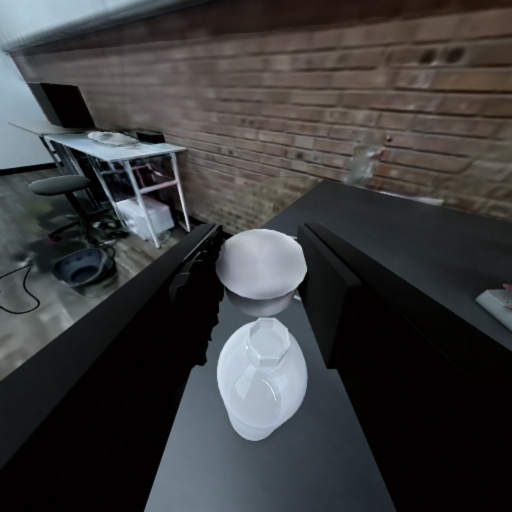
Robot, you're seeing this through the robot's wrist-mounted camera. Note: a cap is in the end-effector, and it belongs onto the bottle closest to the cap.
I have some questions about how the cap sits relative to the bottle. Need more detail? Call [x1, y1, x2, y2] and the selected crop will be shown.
[180, 220, 350, 390]
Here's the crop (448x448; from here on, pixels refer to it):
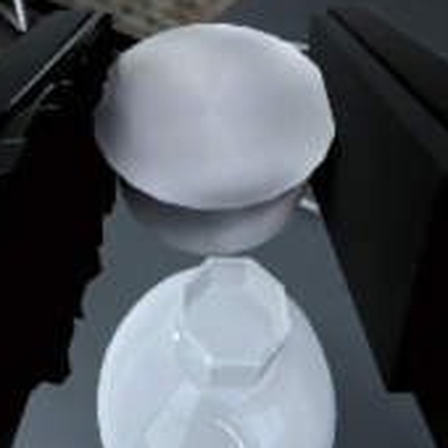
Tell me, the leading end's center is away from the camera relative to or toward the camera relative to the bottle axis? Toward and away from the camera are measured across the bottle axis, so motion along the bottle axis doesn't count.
Away
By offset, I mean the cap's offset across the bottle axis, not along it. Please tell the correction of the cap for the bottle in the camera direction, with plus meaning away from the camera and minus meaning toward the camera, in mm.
-2.3 mm
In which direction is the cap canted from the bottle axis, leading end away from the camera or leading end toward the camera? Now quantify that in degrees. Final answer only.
Away, 7.3°
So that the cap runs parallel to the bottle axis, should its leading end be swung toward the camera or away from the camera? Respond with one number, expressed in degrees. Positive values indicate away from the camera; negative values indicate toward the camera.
-7.3
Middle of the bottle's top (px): (233,306)
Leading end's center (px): (212,164)
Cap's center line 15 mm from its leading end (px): (213,107)
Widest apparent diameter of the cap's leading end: 188 px
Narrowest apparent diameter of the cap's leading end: 158 px
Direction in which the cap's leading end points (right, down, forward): [0.01, 0.67, 0.74]
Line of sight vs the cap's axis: 33.7°
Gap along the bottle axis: 44.5 mm
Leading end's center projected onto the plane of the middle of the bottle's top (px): (199,290)
